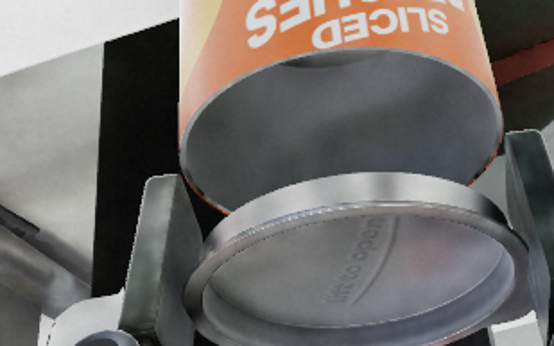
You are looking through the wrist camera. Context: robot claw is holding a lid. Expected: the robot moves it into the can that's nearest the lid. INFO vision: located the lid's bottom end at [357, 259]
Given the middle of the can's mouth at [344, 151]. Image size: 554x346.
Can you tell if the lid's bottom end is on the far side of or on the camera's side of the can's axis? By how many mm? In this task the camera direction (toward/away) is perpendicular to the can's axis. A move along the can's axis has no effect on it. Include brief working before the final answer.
Leading end at [357, 259], can at [344, 151]
Gap along the axis ≈ 19.6 mm
Pushed straight in, it lands at [346, 175]
Its miss has a component of 24.4 px away from the camera
Scale that way ≈ 2.72 px/mm
Offset = 24.4 / 2.72 = 9.0 mm
Answer: Far side, 9.0 mm
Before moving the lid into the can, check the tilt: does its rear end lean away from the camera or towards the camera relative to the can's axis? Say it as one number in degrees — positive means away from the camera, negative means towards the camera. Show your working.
If it were straight, the lid would be seen about 63° from end-on
It's seen about 62° from end-on
Its rear end leans 63 - 62 = 1° towards the camera, so its leading end points away from the camera
Answer: -1
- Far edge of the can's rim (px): [353, 226]
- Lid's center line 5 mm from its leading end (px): [359, 282]
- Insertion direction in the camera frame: [-0.13, -0.82, 0.55]
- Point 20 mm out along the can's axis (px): [355, 239]
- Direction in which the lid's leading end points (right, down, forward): [-0.12, -0.81, 0.57]
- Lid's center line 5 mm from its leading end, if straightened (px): [360, 282]
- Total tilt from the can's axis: 1°
